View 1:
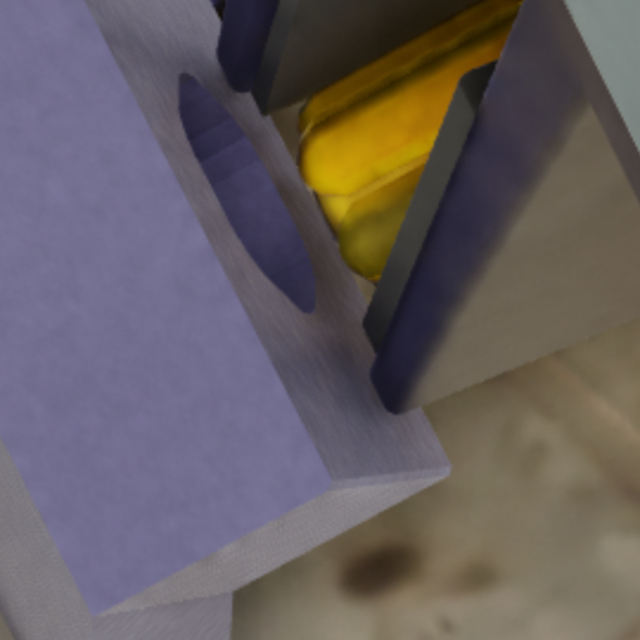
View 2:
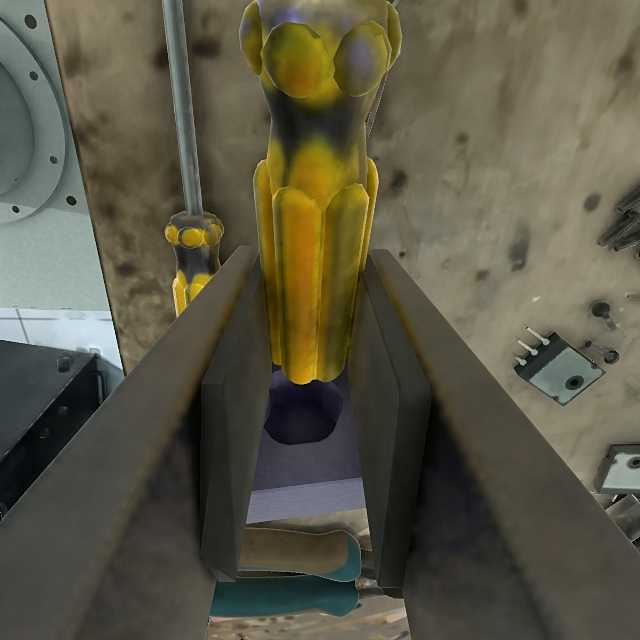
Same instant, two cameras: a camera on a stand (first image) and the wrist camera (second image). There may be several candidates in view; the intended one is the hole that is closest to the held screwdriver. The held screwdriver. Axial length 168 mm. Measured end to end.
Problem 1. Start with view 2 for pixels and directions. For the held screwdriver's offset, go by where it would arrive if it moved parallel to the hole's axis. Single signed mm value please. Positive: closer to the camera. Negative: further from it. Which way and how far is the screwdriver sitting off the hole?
-10.4

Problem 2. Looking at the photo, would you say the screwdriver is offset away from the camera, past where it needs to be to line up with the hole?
Yes

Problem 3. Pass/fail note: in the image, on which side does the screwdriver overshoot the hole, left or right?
Right

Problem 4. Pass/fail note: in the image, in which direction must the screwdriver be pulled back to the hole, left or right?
Left
